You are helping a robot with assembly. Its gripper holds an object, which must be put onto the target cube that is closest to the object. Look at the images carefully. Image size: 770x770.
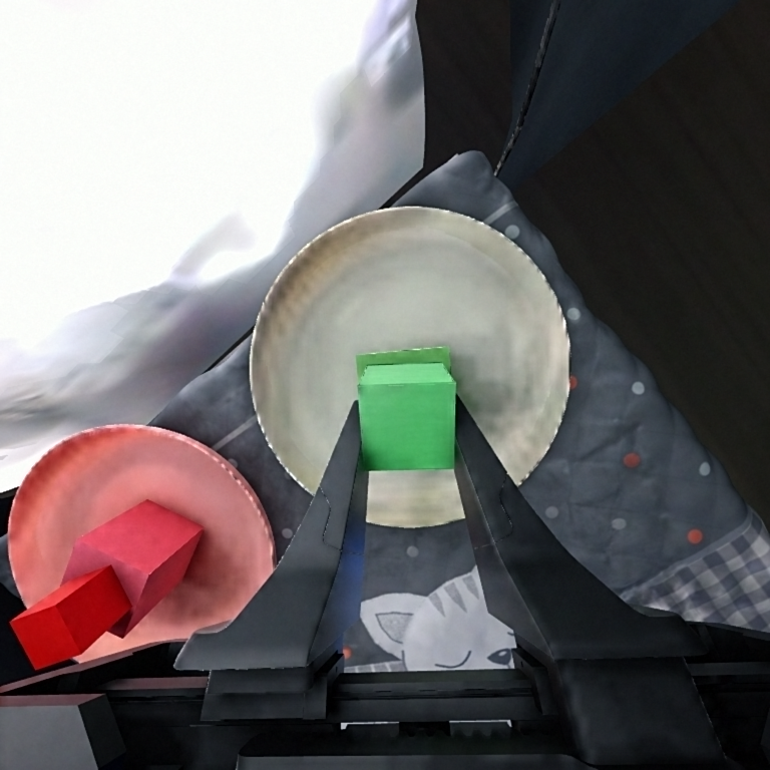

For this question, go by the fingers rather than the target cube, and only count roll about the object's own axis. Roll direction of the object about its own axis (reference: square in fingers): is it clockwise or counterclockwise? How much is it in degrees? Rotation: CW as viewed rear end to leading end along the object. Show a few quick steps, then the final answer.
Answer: Across its leading end, its midline runs from (368, 399) to (441, 397)
Square in the fingers, that would run from (368, 401) to (441, 395)
So it's rolled about 3° clockwise
=> clockwise, 3 deg
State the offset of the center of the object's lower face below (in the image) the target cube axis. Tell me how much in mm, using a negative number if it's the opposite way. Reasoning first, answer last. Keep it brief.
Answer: Leading end at (405, 398), target cube at (405, 397)
Gap along the axis ≈ 31.9 mm
Pushed straight on, it lands at (405, 389)
Its miss has a component of 8.0 px toward the top of the picture
Scale that way ≈ 1.87 px/mm
Offset = 8.0 / 1.87 = 4.3 mm
=> -4.3
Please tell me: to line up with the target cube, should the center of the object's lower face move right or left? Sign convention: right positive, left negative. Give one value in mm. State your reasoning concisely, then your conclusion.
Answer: Leading end at (405, 398), target cube at (405, 397)
Gap along the axis ≈ 31.9 mm
Pushed straight on, it lands at (405, 389)
Its miss has a component of 0.9 px left
Scale that way ≈ 1.89 px/mm
Offset = 0.9 / 1.89 = 0.5 mm
=> +0.5
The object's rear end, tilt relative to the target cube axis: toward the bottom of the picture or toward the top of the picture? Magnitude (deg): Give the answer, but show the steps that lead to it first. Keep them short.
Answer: Leading end at (405, 398)
30 mm back along its center line: (407, 427)
If it were straight, that would be at (405, 412)
The difference has a component of 15.1 px toward the bottom of the picture
At about 3.0 px/mm, that's 15.1 / 3.0 = 5.0 mm
Its rear end leans asin(5.0 / 30) = 10° that way, so its leading end points toward the top of the picture
=> down, 10 deg
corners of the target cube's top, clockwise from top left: (355, 354), (449, 346), (455, 439), (364, 445)
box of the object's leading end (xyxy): [366, 361, 442, 432]
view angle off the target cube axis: 9 deg
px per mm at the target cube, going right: 1.9
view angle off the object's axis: 19 deg
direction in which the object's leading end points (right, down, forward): [0.03, -0.27, 0.96]
